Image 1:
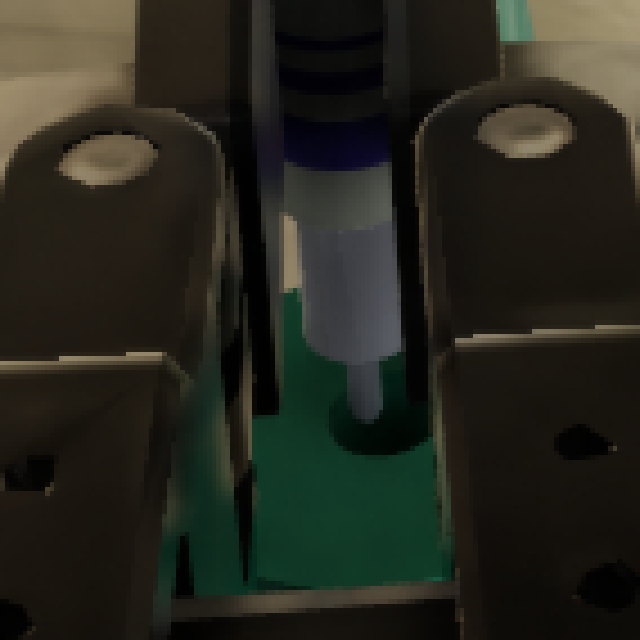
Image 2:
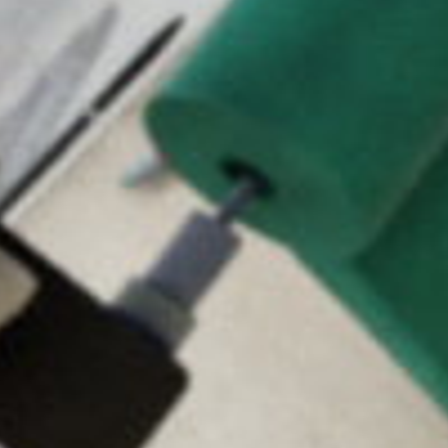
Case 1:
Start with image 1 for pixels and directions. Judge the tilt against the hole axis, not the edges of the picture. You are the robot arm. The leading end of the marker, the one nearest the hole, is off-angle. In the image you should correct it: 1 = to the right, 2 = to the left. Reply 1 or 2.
1
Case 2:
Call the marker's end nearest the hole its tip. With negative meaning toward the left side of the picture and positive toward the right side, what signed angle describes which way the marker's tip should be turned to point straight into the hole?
+7°
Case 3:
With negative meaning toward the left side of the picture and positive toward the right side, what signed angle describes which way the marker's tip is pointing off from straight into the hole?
-7°
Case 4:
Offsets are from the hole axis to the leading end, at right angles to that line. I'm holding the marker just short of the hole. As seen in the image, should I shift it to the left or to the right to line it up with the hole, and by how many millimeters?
To the right, 1.5 mm
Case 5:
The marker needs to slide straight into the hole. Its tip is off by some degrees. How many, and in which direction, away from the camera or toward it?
3 degrees, toward the camera.
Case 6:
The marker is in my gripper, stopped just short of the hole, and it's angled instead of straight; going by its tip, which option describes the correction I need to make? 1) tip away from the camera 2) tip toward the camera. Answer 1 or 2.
1
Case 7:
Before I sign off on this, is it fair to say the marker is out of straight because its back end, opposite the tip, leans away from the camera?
Yes
